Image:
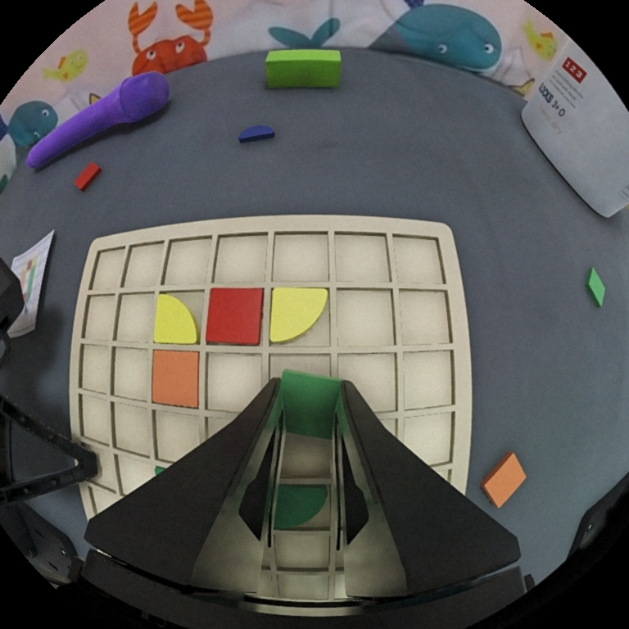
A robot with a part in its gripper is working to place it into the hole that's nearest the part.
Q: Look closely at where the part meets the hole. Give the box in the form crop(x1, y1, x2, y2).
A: crop(210, 280, 400, 470)
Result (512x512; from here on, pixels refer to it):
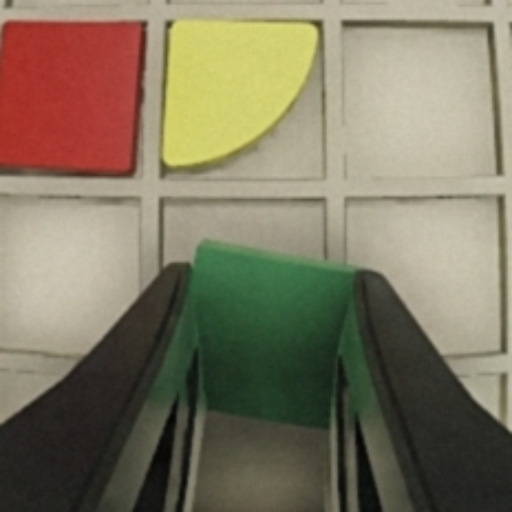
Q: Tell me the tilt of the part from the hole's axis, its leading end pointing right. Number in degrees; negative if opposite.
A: 0
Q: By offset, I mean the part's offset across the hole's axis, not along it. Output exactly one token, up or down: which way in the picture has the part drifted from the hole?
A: down
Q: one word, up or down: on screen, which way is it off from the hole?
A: down
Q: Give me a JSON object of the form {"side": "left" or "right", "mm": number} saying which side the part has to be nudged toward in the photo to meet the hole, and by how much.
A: {"side": "left", "mm": 4}
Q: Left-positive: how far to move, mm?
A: 4 mm
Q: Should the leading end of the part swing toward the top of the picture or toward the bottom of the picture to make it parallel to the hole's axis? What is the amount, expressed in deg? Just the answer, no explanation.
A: Down, 12°
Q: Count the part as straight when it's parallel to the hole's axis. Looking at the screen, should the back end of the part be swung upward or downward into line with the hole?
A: upward
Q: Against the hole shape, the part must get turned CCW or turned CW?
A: CCW
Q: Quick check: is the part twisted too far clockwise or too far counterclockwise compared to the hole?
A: clockwise
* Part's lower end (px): (269, 332)
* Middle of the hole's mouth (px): (242, 282)
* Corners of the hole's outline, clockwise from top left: (159, 198), (325, 198), (326, 363), (159, 362)
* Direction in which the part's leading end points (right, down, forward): [0.00, 0.02, 1.00]
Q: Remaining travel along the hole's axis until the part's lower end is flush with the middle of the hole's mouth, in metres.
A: Hard to tell when looking along the axis: roughly 0.000 to 0.011 m. A look from the side would help.
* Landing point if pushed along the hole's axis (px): (269, 328)
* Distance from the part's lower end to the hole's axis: 0.009 m
